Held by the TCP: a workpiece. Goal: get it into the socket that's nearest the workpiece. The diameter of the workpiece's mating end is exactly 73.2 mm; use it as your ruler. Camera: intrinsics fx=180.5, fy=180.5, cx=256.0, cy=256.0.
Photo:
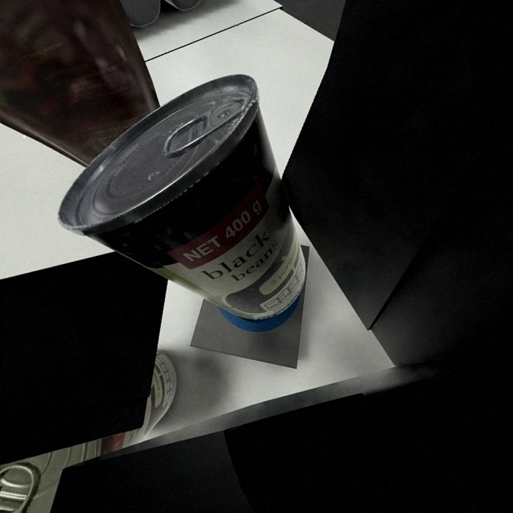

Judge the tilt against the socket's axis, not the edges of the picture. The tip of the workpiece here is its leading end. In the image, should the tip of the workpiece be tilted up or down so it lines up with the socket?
up
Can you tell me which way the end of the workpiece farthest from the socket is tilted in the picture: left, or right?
Left
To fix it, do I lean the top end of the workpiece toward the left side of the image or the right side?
Right side
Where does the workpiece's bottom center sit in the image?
(259, 273)
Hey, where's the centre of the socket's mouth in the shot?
(257, 285)
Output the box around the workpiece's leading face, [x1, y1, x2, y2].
[220, 236, 305, 319]
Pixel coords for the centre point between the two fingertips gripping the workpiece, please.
(218, 220)
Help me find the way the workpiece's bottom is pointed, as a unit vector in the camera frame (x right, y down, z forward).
[0.35, 0.49, 0.79]
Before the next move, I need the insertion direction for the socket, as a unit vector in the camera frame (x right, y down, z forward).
[-0.05, 0.33, 0.94]
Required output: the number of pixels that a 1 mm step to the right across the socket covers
0.9
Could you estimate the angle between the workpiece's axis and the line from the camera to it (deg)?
33
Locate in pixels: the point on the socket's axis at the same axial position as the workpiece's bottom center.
(261, 273)
